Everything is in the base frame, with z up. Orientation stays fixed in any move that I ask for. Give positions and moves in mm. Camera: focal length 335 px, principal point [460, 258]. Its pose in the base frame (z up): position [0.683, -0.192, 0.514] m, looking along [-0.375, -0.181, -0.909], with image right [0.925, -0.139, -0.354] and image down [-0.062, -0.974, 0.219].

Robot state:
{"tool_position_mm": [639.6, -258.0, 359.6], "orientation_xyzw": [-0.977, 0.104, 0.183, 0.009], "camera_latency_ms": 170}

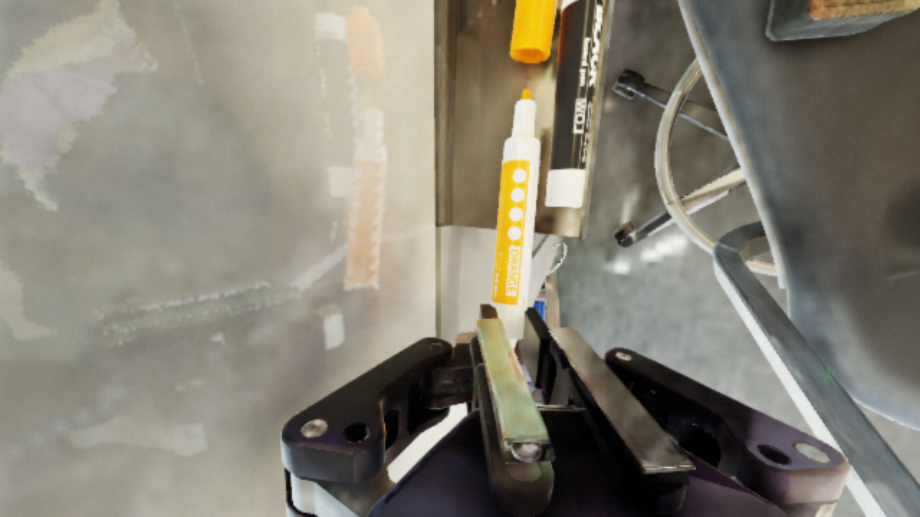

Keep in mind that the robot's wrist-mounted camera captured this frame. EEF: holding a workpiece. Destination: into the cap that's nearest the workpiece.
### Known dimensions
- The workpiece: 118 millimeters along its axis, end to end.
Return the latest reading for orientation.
[-0.977, 0.104, 0.183, 0.009]
